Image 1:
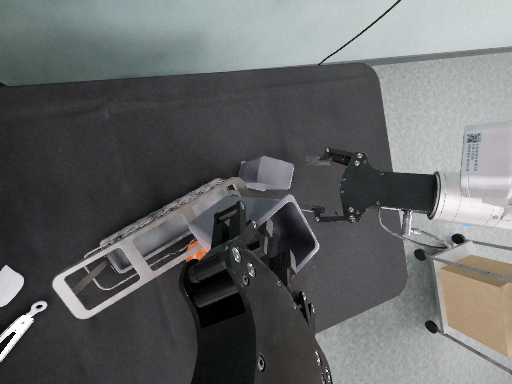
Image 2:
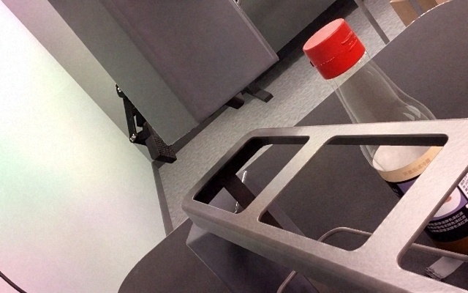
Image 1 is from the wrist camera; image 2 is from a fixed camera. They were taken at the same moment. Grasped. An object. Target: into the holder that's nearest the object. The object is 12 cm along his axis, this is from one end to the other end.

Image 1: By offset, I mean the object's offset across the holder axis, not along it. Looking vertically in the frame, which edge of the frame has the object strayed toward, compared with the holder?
The bottom edge

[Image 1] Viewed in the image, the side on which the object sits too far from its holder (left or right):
Left

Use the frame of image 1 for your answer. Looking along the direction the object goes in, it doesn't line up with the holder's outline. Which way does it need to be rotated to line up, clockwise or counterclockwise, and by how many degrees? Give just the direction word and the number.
clockwise 5

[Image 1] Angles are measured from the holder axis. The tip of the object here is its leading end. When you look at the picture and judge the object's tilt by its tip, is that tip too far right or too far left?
The tip is too far left.
